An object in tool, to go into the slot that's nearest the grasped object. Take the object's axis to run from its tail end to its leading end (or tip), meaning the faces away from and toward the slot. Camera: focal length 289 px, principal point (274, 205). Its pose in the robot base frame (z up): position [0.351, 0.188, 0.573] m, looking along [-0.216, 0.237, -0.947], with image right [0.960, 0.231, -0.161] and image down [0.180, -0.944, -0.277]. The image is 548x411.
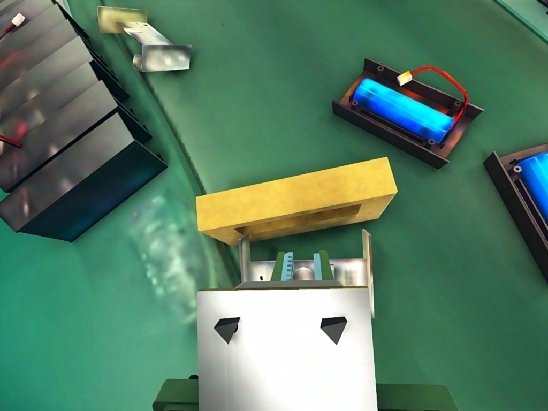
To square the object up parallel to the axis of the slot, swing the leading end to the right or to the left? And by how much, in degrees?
Left, 7 degrees
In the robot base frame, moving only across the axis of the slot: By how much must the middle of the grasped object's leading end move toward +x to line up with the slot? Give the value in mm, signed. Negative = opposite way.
-1.7
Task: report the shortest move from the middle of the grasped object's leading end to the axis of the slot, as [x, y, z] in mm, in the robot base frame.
[-1.7, -0.7, -3.1]
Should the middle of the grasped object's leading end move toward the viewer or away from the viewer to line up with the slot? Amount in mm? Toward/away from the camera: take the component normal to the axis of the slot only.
Hard to tell from this view: somewhere between 0.0 mm and 11.0 mm away. A closer look or another angle would help.
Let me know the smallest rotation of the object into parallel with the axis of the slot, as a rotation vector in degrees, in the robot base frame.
[-19, -8, 8]
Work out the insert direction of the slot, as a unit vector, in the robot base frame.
[-0.38, 0.92, 0.00]
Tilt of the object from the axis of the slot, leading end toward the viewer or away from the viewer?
Toward
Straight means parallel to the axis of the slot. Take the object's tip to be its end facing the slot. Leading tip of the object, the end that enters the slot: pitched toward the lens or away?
Toward the lens
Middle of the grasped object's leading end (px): (303, 234)
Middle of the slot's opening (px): (297, 221)
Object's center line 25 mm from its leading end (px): (305, 278)
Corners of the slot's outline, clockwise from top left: (233, 228), (361, 203), (357, 213), (243, 235)
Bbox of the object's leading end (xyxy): [238, 228, 371, 239]
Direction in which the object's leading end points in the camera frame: [-0.06, -1.00, -0.06]
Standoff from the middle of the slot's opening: 8.8 mm
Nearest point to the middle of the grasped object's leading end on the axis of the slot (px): (300, 235)
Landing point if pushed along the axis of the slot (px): (300, 219)
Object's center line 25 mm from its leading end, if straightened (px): (311, 279)
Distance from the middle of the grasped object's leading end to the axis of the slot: 3.6 mm
